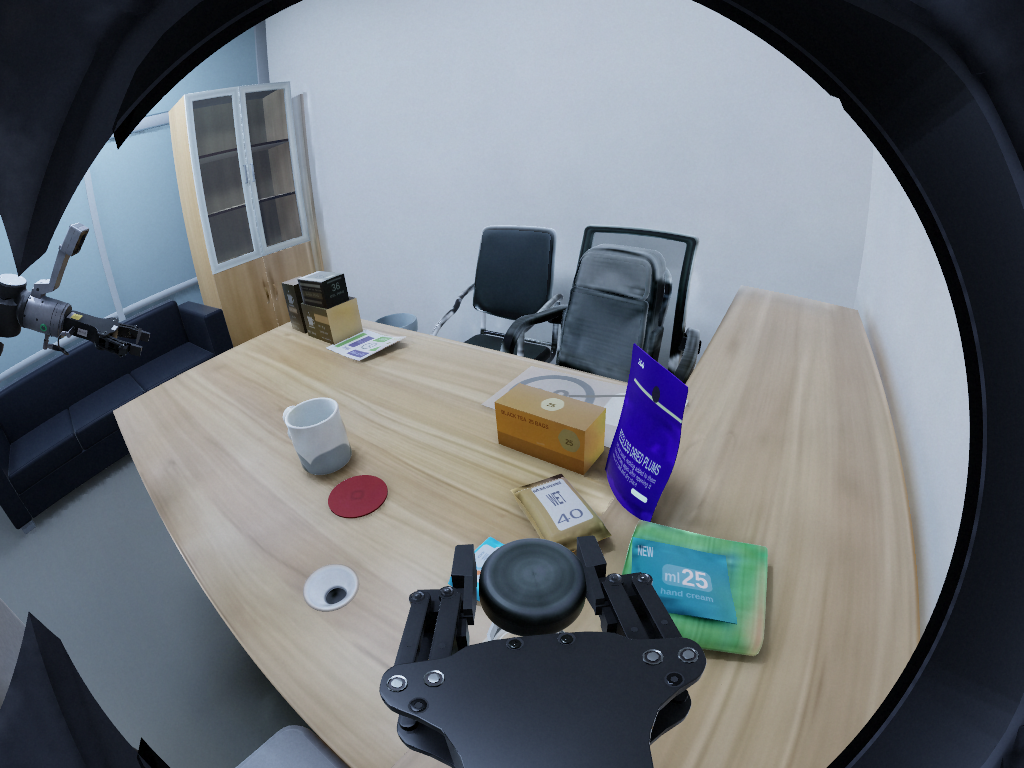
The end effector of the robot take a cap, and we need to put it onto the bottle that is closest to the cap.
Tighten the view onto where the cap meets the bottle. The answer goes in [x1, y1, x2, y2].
[430, 518, 680, 768]
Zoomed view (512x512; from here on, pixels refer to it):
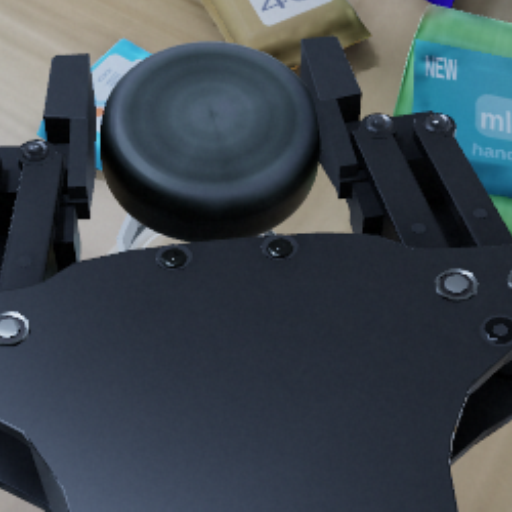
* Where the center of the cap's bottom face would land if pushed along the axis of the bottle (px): [217, 279]
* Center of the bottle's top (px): [189, 240]
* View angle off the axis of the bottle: 29.3°

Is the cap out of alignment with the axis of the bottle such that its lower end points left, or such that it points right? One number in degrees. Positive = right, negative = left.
-4.3

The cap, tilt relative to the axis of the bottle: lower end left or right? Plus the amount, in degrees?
Left, 4.3°

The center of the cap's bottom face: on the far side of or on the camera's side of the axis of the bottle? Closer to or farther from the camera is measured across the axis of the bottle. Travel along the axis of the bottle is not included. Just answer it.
Camera's side
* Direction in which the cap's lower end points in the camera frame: [-0.01, 0.88, 0.48]
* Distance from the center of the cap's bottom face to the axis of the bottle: 13.2 mm
